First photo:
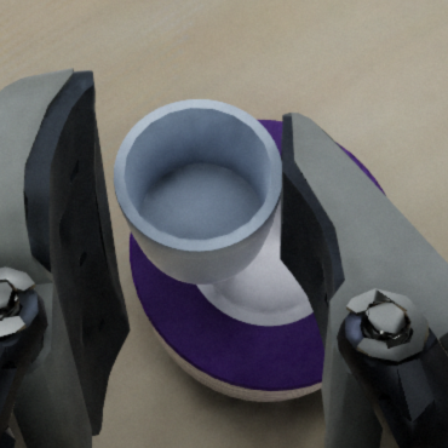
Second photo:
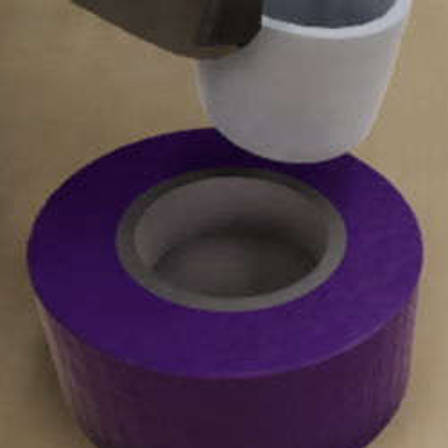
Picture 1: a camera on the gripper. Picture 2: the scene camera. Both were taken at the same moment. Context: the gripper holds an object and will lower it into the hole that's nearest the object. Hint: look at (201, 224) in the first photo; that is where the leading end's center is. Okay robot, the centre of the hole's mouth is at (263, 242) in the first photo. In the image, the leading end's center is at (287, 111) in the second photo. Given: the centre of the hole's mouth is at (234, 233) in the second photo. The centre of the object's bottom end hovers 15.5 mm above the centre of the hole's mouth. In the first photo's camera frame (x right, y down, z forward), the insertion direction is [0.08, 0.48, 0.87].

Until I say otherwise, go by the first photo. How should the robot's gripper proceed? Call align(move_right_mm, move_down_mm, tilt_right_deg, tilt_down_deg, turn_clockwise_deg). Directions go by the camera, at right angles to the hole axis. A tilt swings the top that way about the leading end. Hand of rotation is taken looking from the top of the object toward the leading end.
align(12.9, -0.2, 0, 7, 0)
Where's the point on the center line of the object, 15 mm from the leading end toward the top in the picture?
(198, 190)
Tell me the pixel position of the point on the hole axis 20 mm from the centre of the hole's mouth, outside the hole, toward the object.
(269, 214)
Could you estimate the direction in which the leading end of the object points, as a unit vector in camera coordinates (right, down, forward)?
[0.09, 0.59, 0.80]
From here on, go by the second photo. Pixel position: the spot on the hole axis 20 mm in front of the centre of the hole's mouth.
(225, 121)
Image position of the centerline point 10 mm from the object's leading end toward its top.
(294, 54)
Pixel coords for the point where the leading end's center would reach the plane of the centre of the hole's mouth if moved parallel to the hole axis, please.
(289, 194)
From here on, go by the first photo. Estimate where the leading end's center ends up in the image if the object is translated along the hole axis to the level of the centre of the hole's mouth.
(203, 244)
